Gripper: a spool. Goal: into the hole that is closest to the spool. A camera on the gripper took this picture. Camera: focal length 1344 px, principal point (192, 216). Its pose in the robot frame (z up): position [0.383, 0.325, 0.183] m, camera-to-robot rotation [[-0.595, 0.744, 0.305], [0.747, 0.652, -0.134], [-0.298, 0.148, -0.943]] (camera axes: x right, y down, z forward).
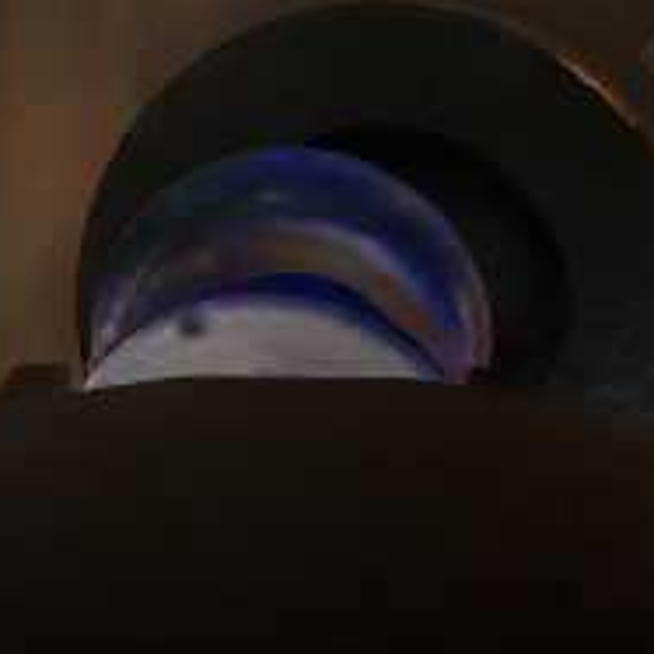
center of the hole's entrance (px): (371, 325)
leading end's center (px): (282, 351)
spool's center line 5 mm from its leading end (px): (281, 364)
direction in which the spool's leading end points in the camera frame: [0.07, -0.26, 0.96]
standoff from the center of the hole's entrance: 18.2 mm
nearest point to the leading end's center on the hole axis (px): (348, 354)
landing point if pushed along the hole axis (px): (310, 322)
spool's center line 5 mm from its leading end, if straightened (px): (273, 360)
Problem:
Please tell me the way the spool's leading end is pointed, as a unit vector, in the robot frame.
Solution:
[0.05, -0.25, -0.97]
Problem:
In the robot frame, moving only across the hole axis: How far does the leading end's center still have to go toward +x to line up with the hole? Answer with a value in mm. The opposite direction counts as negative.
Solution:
-6.0
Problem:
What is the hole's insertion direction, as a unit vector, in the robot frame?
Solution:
[0.00, 0.00, -1.00]
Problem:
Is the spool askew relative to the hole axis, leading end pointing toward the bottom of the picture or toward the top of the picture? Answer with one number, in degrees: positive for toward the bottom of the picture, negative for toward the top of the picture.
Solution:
-6
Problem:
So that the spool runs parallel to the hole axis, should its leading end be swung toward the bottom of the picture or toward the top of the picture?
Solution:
down
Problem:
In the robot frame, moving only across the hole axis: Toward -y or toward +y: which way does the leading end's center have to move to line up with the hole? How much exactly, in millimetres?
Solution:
7.1 mm +y
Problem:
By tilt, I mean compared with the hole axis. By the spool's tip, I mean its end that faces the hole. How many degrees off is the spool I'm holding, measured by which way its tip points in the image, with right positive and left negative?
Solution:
-13°
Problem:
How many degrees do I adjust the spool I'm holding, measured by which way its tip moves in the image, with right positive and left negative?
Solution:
13°
